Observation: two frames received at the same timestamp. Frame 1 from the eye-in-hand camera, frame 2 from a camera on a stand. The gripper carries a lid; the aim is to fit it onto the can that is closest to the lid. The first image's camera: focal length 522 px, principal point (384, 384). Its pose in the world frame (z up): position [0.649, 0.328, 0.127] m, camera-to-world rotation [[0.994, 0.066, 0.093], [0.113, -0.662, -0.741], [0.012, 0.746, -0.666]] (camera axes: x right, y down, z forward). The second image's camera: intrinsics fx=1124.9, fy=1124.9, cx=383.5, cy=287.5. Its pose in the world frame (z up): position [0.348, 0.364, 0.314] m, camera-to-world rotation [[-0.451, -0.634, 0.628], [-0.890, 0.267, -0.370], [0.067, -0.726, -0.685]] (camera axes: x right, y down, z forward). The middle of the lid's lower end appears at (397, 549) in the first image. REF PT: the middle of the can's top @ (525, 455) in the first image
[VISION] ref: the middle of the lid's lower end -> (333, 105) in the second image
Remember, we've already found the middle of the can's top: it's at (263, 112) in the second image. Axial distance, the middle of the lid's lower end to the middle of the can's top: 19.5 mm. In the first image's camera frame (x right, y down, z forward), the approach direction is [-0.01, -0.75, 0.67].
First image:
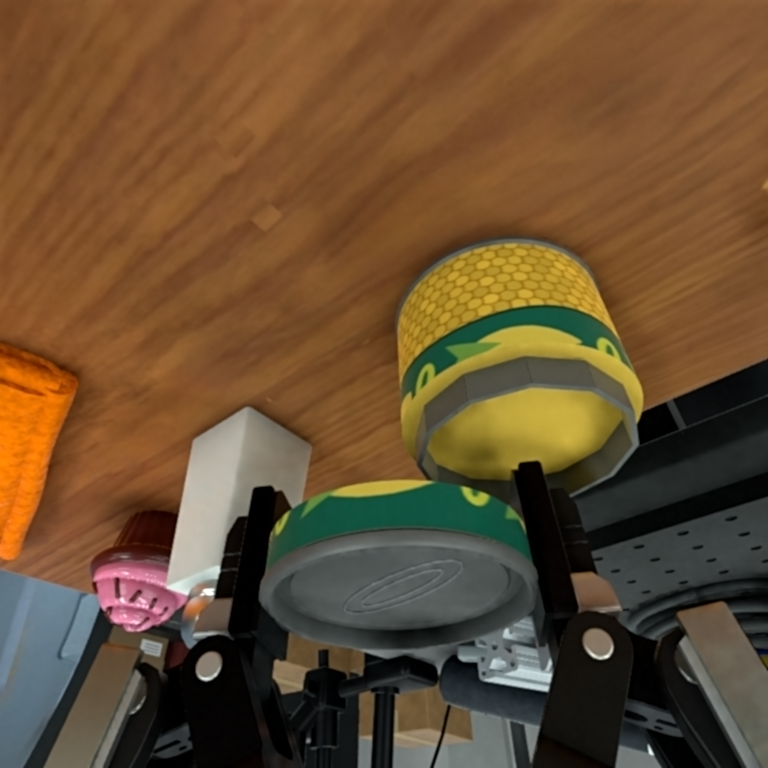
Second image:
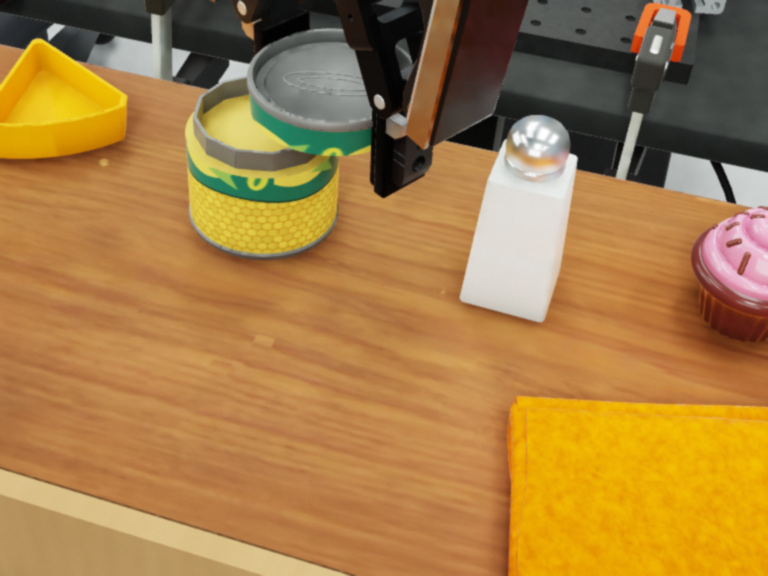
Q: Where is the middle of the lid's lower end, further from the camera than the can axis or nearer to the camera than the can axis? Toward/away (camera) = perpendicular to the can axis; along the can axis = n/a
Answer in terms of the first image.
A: further

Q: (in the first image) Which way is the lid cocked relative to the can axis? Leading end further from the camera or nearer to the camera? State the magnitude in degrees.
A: 1° further

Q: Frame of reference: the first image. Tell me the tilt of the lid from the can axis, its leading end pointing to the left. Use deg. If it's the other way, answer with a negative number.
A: 1
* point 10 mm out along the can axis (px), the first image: (533, 489)
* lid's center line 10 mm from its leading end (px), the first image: (399, 589)
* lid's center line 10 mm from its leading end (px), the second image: (334, 83)
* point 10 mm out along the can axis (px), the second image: (263, 91)
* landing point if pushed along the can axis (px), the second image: (331, 147)
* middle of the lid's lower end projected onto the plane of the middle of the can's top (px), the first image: (395, 481)

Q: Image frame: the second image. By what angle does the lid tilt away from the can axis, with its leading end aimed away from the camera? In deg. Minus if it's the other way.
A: 0
